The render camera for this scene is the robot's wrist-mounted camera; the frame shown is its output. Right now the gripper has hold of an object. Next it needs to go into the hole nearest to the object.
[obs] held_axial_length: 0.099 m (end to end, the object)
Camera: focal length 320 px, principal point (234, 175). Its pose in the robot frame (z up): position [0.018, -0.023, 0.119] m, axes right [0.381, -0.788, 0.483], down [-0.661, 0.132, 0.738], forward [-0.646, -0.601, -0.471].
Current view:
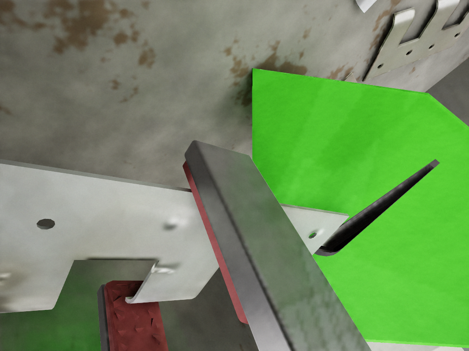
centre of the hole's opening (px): (374, 214)
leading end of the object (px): (304, 260)
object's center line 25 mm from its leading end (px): (255, 259)
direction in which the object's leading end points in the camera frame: [0.79, 0.16, 0.59]
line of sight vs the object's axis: 40 deg
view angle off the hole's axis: 9 deg
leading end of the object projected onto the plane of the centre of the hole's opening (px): (311, 260)
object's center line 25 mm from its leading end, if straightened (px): (282, 259)
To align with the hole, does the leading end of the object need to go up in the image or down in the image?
up
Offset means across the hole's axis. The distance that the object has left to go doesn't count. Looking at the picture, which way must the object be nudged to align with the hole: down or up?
Up
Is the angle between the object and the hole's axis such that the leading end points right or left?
right
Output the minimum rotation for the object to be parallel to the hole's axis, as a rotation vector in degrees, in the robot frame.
[11, -7, -21]
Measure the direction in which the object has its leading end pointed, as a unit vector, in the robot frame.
[-0.19, -0.96, 0.23]
